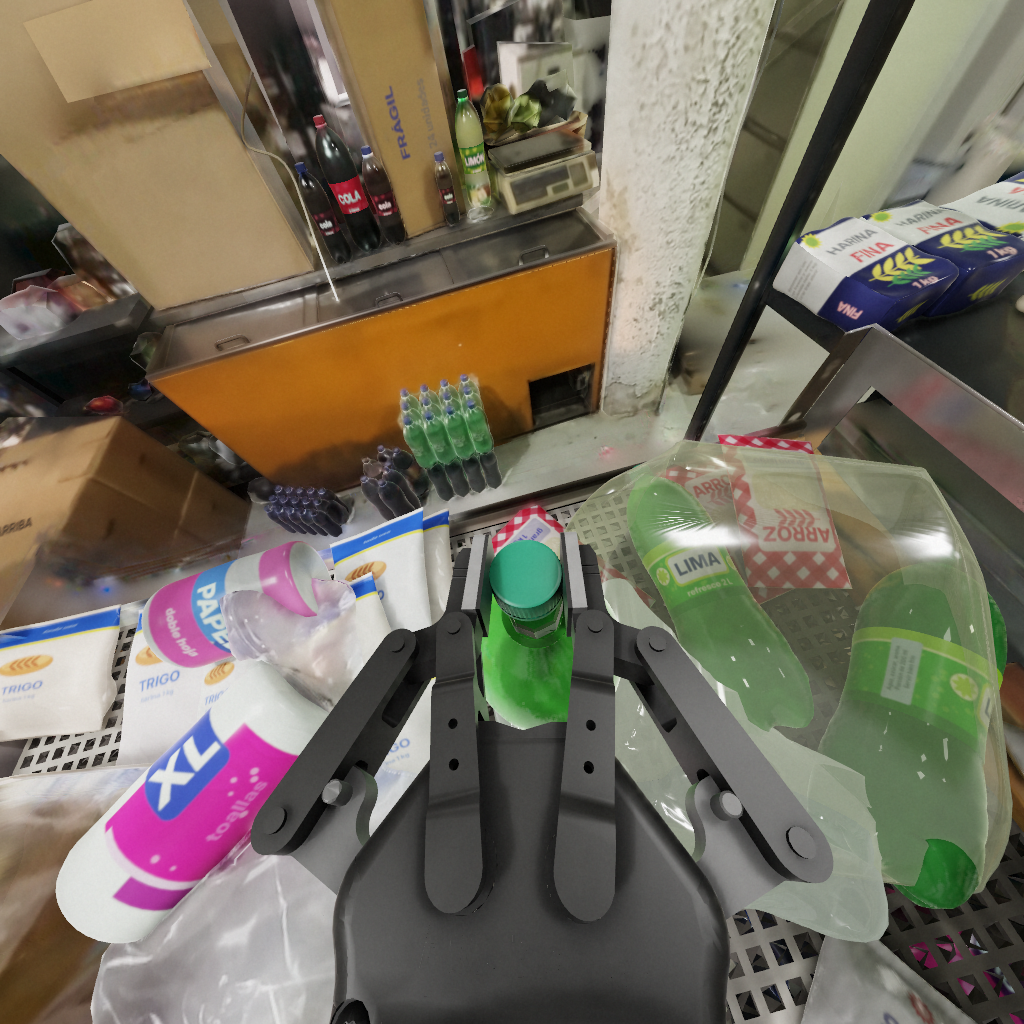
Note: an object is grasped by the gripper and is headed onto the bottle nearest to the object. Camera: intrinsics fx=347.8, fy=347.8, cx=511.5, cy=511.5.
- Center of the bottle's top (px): (533, 602)
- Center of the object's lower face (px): (528, 585)
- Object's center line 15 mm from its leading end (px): (525, 572)
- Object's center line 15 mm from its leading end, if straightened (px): (524, 573)
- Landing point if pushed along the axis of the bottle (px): (528, 587)
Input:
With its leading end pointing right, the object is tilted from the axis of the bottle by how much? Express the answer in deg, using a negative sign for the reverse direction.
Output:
-1
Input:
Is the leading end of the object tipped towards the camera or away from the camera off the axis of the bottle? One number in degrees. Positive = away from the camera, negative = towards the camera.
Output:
0
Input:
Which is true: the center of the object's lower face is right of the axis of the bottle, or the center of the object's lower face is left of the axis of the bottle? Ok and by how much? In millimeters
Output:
0.0 mm
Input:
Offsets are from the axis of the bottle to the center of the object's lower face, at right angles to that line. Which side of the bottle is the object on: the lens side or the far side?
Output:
the far side
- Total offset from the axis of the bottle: 7.0 mm
